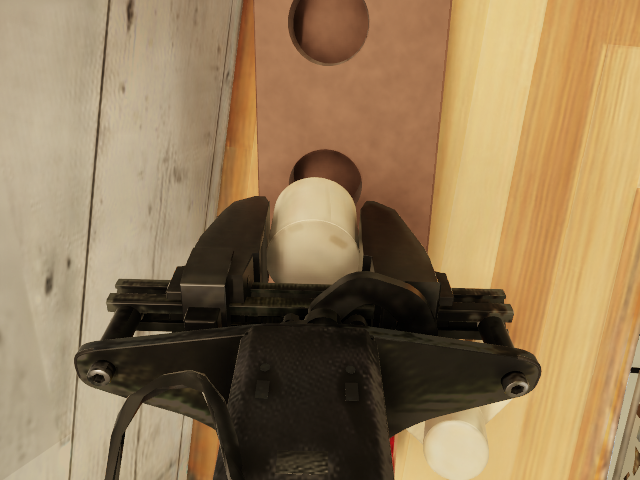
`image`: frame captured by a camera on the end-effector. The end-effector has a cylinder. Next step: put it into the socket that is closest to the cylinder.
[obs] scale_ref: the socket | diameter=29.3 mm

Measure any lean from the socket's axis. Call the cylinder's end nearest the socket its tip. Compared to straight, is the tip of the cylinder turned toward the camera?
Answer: Yes

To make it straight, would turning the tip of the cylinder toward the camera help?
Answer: No

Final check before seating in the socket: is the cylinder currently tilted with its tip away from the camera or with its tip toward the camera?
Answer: It is tilted with its tip 9° toward the camera.

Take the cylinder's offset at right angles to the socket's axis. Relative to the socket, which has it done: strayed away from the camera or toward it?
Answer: away

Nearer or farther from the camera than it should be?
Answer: farther

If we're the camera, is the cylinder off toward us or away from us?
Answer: away from us

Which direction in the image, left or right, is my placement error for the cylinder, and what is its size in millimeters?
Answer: Left, 2 mm

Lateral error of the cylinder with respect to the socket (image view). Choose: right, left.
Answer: Left

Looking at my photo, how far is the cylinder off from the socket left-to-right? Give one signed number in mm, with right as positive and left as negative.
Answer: -2 mm

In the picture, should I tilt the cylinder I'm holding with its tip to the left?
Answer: No
